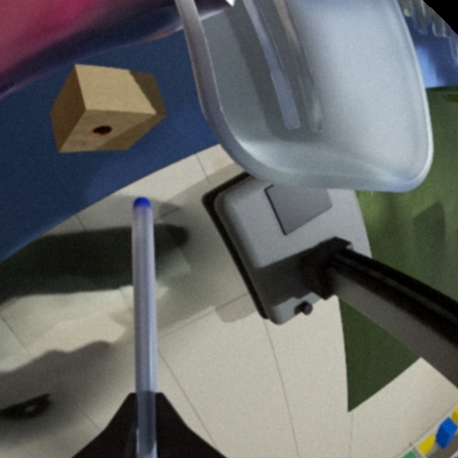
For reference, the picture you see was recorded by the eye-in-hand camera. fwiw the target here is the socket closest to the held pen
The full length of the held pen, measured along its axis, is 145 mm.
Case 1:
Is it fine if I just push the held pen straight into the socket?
No. Tilt the held pen's back end 12 degrees right and 14 degrees away from the camera, pivoting on its leading end. Move the held pen 9 mm left and 6 mm towards the camera. Then guide it straight in.
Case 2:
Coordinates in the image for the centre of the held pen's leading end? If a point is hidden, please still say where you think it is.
(141, 199)
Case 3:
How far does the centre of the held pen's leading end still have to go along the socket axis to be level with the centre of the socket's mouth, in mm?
35 mm
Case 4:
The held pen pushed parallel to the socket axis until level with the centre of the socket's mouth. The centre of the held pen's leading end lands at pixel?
(123, 131)
